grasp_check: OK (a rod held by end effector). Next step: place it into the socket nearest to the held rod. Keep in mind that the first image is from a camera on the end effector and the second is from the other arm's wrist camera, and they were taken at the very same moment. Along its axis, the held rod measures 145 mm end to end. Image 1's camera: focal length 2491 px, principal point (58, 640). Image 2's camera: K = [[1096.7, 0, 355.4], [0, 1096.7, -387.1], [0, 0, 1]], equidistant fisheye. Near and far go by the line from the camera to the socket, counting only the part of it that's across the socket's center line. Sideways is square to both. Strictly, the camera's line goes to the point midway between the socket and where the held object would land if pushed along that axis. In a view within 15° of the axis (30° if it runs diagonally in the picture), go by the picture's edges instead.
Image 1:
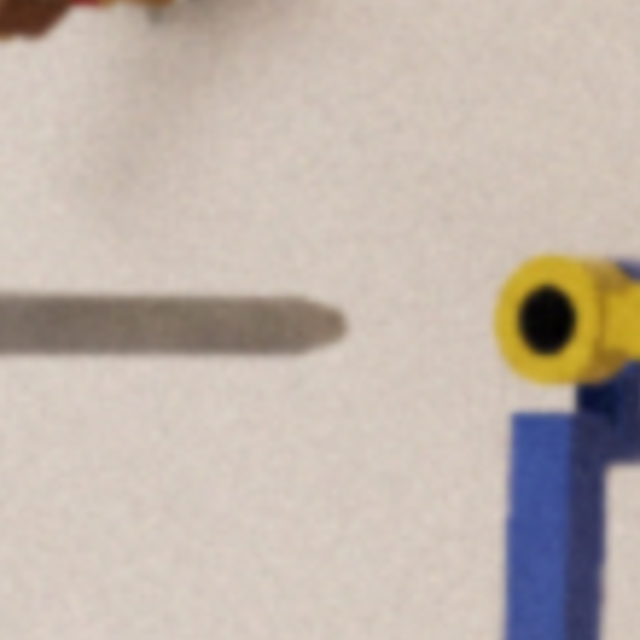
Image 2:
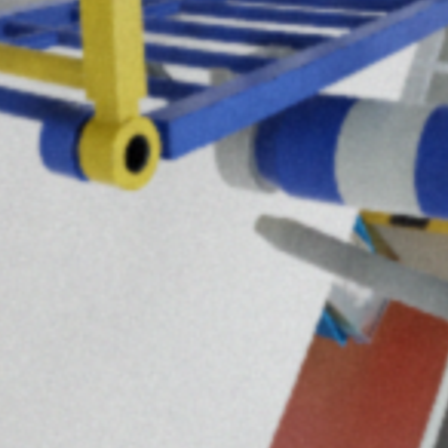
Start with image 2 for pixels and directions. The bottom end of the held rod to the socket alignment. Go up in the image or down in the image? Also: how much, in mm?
up, 8 mm

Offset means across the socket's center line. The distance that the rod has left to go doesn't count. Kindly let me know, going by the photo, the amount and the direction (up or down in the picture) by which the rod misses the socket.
Down, 8 mm

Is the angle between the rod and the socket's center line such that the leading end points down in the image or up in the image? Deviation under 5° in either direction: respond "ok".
up

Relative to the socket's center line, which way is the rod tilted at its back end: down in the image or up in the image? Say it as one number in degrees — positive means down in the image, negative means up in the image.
13
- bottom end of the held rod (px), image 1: (337, 326)
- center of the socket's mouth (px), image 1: (546, 320)
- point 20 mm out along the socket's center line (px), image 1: (434, 321)
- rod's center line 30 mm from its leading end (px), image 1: (90, 325)
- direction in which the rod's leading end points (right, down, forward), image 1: [0.86, -0.06, 0.51]
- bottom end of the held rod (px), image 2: (259, 223)
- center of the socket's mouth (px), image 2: (137, 154)
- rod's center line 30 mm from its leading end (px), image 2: (420, 290)
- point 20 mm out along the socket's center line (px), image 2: (231, 172)
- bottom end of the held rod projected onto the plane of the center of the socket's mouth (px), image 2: (142, 198)
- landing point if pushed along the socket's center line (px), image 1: (477, 325)

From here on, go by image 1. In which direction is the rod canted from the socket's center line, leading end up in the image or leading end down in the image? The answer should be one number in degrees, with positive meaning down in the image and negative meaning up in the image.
1
